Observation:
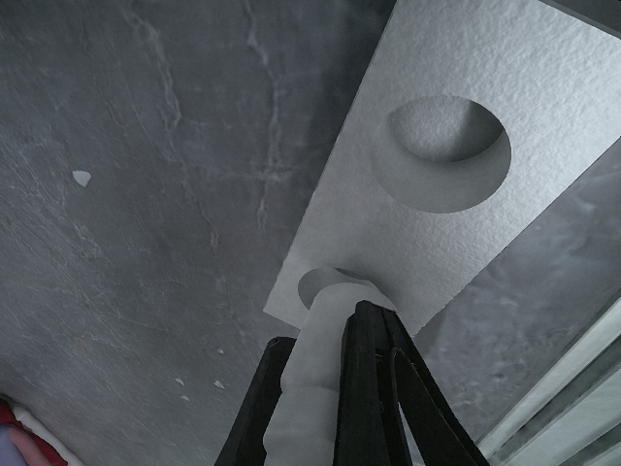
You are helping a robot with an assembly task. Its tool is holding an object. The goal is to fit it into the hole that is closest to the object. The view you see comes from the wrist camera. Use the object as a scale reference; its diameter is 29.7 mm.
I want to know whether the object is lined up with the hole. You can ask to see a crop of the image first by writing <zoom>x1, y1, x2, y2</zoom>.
<zoom>210, 100, 570, 460</zoom>
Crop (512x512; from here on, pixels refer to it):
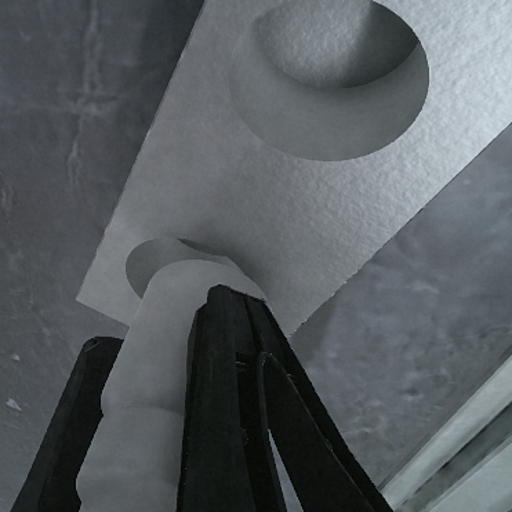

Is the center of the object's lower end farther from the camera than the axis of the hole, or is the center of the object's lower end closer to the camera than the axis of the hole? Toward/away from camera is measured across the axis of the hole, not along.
closer

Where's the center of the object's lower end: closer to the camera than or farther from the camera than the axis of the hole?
closer

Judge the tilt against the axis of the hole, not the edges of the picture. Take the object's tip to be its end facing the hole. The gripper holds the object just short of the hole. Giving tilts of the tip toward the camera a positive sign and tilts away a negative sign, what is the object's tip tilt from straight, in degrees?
-6°

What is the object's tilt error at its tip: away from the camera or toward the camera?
The tip is off by 6° away from the camera.
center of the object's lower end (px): (209, 302)
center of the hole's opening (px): (187, 284)
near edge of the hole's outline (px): (200, 243)
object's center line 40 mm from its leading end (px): (162, 456)
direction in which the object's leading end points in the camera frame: [0.30, -0.56, 0.77]
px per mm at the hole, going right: 4.1
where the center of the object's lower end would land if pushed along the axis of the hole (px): (214, 287)
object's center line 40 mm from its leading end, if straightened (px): (158, 466)
